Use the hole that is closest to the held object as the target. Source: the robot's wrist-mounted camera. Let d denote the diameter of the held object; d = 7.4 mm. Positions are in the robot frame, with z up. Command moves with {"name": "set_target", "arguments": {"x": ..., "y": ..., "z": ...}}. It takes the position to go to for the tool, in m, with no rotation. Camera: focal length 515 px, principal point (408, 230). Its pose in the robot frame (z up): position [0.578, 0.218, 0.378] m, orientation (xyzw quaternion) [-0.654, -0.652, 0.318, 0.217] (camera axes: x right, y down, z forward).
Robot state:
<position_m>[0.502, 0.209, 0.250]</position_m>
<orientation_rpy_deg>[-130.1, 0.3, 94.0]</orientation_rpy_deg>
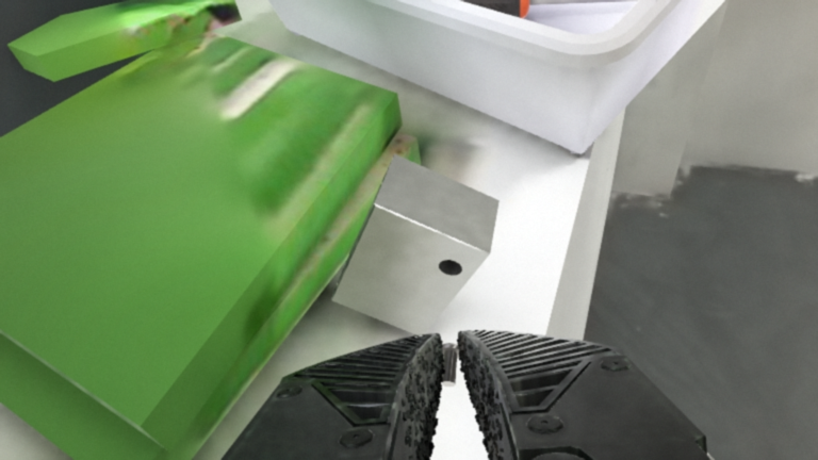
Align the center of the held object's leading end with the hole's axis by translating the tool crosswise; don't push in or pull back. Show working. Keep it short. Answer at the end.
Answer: Now at [0.502, 0.209, 0.250]
Move by [-0.001, -0.007, -0.008]
x: 0.502 - 0.001 = 0.501
y: 0.209 - 0.007 = 0.202
z: 0.250 - 0.008 = 0.242
Answer: {"name": "set_target", "arguments": {"x": 0.501, "y": 0.202, "z": 0.242}}
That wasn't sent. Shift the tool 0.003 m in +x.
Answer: {"name": "set_target", "arguments": {"x": 0.505, "y": 0.209, "z": 0.250}}
